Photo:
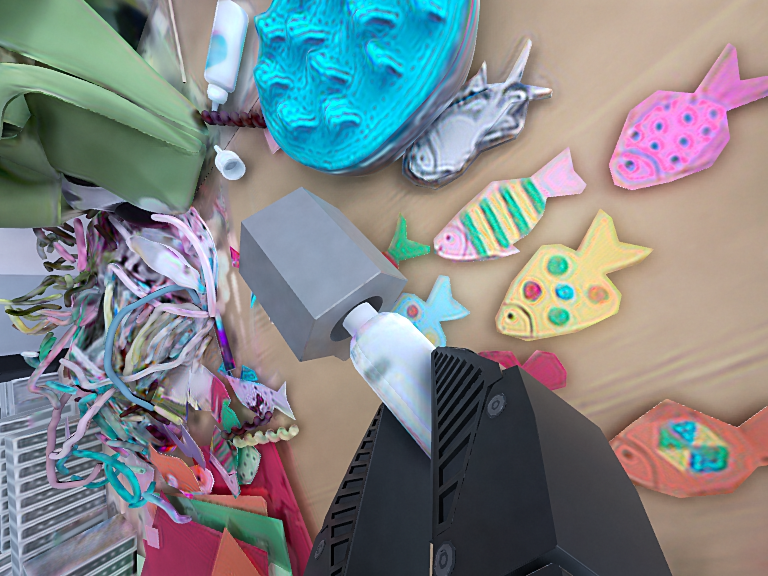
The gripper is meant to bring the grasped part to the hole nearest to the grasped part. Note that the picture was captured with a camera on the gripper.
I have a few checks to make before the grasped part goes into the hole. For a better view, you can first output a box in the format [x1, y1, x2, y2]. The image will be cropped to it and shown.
[300, 260, 500, 460]
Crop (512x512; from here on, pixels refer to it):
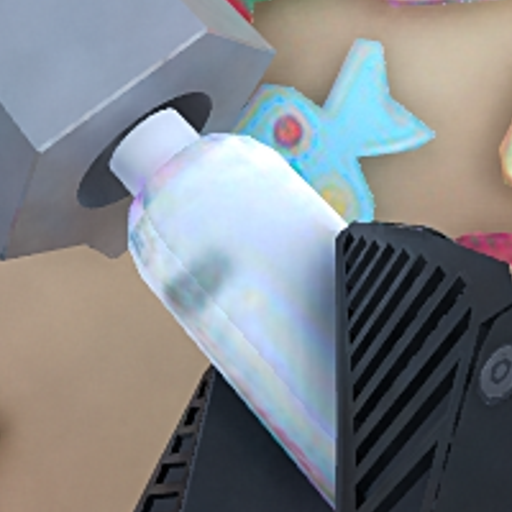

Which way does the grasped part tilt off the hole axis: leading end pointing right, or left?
Left

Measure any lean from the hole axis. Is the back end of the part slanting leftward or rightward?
It slants rightward.

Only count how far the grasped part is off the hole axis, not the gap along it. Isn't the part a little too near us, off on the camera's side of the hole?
Yes

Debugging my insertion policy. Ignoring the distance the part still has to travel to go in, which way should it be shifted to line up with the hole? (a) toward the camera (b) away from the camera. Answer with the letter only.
b

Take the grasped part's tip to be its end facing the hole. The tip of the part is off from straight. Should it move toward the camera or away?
away

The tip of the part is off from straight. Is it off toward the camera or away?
toward

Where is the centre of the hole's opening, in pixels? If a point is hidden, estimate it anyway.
(147, 151)

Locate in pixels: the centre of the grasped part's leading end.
(144, 140)

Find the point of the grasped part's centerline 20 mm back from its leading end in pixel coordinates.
(218, 222)

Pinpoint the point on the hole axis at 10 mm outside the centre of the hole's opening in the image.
(179, 190)

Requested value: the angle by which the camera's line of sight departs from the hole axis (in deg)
70.1

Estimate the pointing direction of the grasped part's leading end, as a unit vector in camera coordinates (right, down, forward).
[-0.66, -0.67, 0.33]

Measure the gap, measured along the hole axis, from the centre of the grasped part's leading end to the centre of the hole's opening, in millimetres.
1.5

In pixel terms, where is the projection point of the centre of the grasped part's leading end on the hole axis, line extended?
(152, 157)

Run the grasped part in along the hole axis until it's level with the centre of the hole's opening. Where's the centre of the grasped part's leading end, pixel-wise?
(139, 134)
